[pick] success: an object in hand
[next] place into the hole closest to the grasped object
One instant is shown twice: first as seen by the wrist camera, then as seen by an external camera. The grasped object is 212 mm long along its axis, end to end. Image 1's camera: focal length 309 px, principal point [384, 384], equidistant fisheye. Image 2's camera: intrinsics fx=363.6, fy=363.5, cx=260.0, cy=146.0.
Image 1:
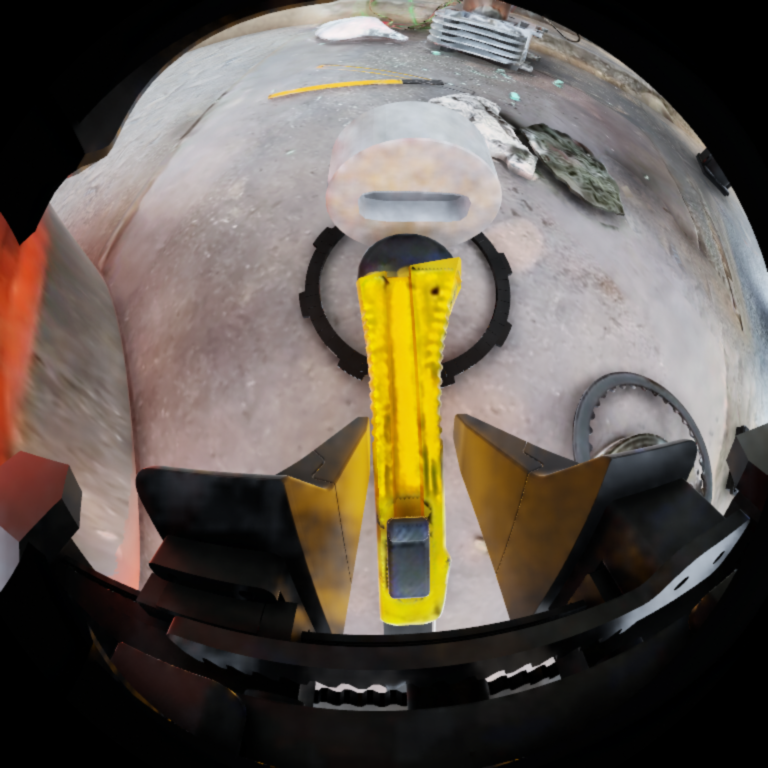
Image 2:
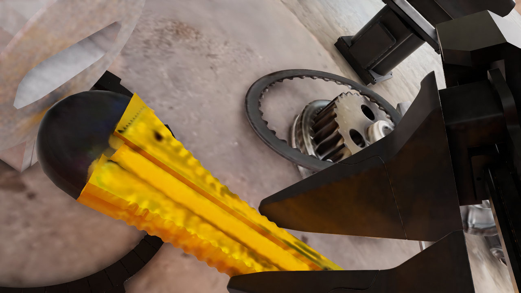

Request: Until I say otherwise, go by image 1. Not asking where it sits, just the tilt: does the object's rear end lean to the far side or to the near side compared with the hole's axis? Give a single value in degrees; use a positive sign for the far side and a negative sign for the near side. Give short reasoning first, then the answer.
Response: If it were straight, the object would be seen about 54° from end-on
It's seen about 50° from end-on
Its rear end leans 54 - 50 = 4° to the near side, so its leading end points to the far side
Answer: -4
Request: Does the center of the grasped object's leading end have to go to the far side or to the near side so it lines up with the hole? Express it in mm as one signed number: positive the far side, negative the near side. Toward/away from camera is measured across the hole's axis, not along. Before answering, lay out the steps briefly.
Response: Image 1: leading end at [405, 238], hole at [414, 207]
Image 2: leading end at [54, 108], hole at [73, 61]
Let g be the gap along the axis, d the offset away from image 1's camera, and s the offset to the right in image 1
s ≈ -4.5 mm
In image 1 it looks 13.9 mm out along the axis: 0.75 g + 0.66 d + 0.02 s = 13.9
In image 2 it looks 15.9 mm across the axis (down is positive): 0.6 d - 0.8 s = 15.9
Solving: g = 0.6 mm, d = 20.5 mm
Answer: -20.5
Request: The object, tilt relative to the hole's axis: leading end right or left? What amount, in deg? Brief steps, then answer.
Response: Leading end at [405, 238]
50 mm back along its center line: [413, 341]
If it were straight, that would be at [410, 344]
The difference has a component of 3.3 px right
At about 2.62 px/mm, that's 3.3 / 2.62 = 1.3 mm
Its rear end leans asin(1.3 / 50) = 1° that way, so its leading end points left
Answer: 1 degree left
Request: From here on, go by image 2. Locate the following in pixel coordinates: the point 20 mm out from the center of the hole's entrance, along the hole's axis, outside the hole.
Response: [130, 105]
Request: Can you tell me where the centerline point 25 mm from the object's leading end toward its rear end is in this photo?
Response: [120, 151]
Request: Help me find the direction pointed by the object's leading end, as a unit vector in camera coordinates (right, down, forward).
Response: [-0.81, -0.57, -0.15]
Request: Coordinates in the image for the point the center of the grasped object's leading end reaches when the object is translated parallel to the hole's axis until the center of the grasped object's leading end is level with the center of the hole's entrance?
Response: [52, 107]
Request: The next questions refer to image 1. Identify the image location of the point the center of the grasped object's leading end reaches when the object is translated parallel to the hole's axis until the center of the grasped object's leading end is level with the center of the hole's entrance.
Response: [405, 237]
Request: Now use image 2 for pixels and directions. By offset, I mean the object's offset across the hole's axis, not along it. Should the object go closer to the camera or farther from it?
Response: Closer
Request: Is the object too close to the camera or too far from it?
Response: Too far
